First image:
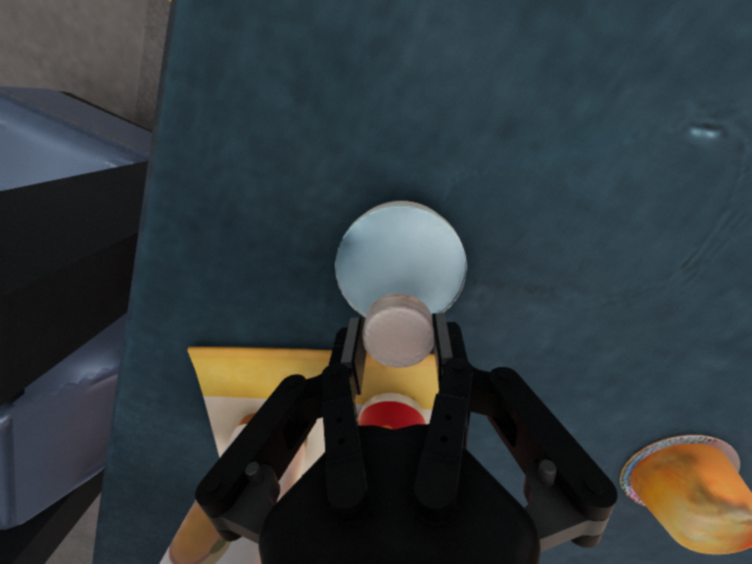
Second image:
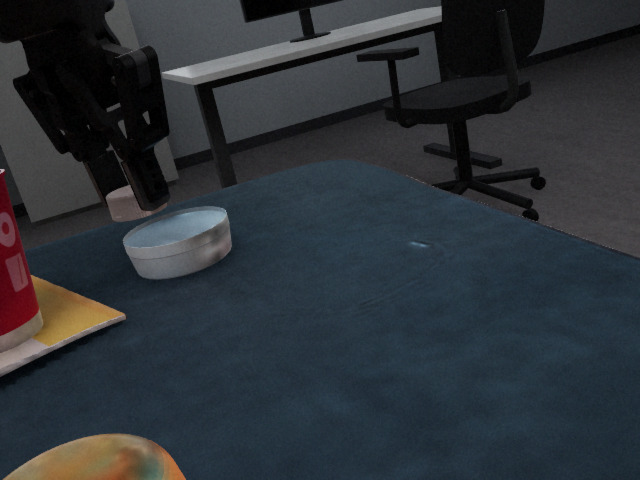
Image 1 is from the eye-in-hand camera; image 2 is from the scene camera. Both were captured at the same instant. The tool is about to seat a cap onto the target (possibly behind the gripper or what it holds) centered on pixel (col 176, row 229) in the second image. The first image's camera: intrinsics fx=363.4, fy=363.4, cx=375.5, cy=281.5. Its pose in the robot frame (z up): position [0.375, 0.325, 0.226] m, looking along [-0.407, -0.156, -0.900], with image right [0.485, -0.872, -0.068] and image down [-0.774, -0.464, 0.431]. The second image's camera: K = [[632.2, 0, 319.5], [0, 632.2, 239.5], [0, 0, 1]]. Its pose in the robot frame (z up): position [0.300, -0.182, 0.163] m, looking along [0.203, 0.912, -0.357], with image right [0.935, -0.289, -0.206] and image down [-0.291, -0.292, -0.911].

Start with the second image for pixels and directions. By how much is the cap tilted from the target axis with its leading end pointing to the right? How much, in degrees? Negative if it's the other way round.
-1
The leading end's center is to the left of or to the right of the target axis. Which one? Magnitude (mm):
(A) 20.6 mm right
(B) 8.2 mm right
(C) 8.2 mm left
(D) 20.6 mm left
D
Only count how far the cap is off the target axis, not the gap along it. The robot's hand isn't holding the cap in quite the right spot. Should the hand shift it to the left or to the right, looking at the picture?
It should shift it to the right.
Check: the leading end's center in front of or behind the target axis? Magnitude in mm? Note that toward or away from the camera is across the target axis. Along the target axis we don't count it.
In front, 10.9 mm
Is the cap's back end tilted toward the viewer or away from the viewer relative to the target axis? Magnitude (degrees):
Away, 1°
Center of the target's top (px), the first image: (400, 269)
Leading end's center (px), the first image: (398, 323)
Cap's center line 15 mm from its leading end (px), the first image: (398, 337)
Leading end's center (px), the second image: (140, 211)
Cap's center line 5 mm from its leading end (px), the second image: (138, 205)
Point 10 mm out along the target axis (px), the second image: (172, 217)
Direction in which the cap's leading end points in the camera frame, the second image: [0.20, 0.92, 0.34]
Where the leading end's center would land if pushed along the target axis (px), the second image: (150, 242)
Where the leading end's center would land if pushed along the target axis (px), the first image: (399, 303)
